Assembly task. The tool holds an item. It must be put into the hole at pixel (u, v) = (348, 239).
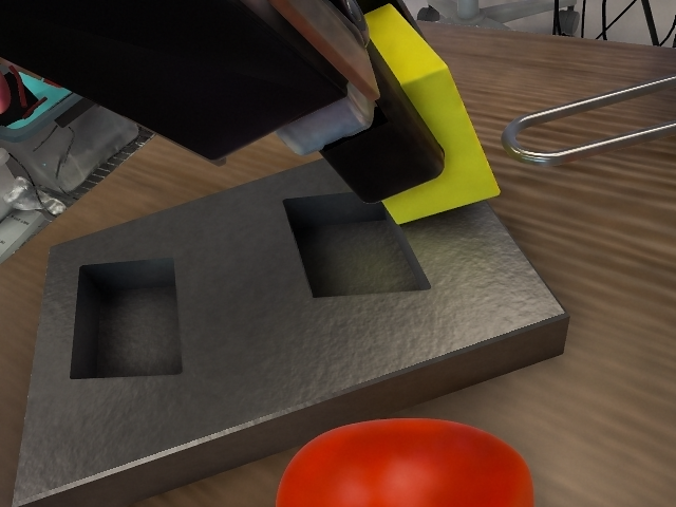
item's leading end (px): [422, 169]
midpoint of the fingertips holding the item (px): [404, 128]
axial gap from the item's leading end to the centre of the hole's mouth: 5 mm
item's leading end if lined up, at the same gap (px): [345, 226]
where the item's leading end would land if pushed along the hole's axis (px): [423, 182]

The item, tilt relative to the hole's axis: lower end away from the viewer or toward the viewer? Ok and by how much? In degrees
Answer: away, 1 degree

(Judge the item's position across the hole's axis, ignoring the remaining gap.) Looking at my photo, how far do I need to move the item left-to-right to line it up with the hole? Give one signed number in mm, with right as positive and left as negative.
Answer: -23 mm

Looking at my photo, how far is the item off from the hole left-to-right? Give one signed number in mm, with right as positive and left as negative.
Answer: +23 mm

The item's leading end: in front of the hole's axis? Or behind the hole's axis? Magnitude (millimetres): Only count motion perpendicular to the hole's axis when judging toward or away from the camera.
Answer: behind, 17 mm

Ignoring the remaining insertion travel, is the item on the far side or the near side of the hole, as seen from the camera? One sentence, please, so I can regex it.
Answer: It is on the far side.

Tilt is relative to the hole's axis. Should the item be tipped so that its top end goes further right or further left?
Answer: right
